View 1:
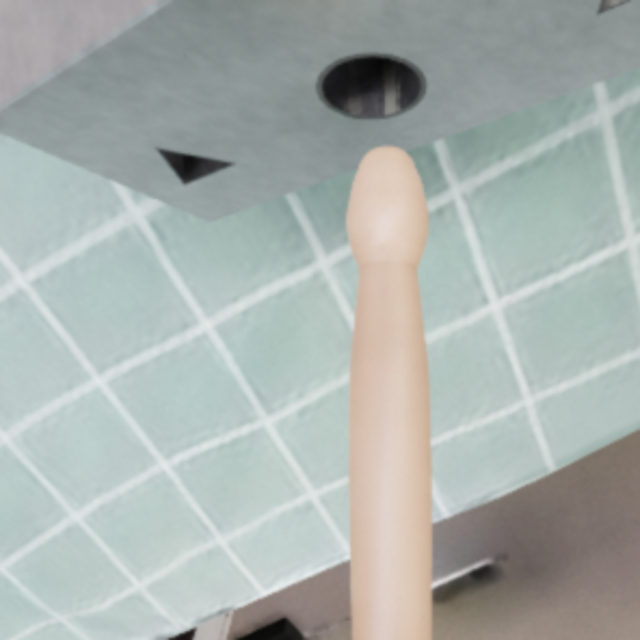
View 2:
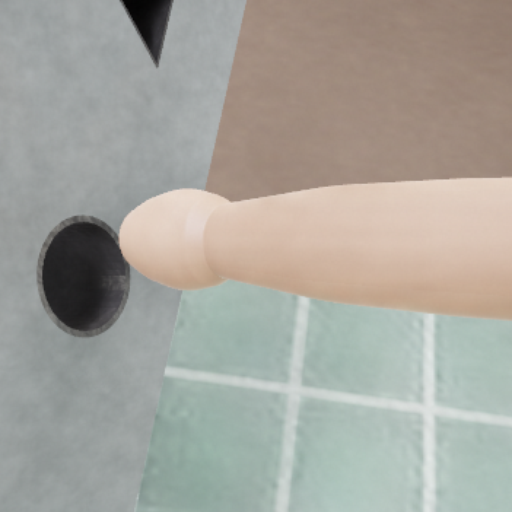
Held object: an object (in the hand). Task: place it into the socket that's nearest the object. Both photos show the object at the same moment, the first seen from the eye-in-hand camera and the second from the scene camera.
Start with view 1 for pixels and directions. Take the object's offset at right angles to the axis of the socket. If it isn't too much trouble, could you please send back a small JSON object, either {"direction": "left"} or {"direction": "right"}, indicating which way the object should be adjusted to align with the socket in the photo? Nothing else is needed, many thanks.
{"direction": "left"}
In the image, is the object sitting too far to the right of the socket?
Yes
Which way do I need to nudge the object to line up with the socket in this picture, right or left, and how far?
Left, 2 mm
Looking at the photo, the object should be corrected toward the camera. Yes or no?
No
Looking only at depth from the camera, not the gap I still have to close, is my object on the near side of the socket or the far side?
It's on the near side.
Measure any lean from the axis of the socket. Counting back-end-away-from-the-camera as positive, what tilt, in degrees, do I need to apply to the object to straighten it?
-3 degrees
